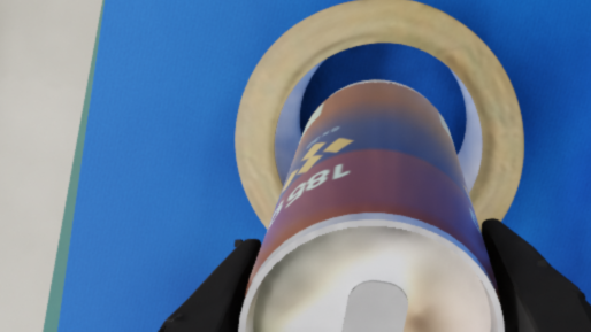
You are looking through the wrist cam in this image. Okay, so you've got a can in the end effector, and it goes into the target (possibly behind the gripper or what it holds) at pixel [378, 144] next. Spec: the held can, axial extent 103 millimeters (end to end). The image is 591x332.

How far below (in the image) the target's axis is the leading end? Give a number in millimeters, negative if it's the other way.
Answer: -1.0

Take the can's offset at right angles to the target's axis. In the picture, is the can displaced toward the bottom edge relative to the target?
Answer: No

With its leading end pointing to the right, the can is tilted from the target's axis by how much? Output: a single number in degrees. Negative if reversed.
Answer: -1.6

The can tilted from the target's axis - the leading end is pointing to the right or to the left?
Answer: Left

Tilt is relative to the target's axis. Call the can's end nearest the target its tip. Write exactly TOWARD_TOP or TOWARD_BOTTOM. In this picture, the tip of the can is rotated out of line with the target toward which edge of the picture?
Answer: TOWARD_TOP
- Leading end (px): (377, 148)
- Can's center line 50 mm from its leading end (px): (375, 214)
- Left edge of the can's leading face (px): (305, 149)
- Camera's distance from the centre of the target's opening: 23.3 cm

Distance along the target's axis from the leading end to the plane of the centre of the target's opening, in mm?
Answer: Can't tell exactly from nearly end-on: roughly 0 to 23 mm. A look from the side would settle it.
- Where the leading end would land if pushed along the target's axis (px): (378, 142)
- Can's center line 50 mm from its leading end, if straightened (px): (370, 189)
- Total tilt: 8.4 degrees
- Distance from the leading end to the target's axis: 1.0 mm
